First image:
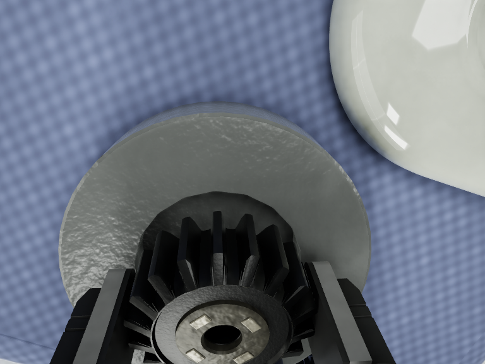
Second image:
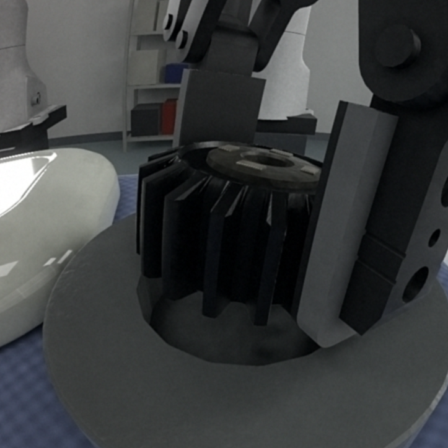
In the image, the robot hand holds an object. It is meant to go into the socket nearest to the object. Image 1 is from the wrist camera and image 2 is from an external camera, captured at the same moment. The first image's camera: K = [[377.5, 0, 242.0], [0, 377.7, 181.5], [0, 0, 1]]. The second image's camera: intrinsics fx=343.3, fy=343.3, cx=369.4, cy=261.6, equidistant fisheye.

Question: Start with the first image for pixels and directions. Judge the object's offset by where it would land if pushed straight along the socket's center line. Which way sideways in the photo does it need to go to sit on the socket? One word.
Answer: left

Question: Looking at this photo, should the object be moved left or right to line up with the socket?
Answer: It should be moved left.

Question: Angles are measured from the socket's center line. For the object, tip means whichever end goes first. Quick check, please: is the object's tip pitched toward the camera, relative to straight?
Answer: Yes

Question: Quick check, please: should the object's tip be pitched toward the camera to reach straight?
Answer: No

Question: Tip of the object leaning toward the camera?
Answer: Yes
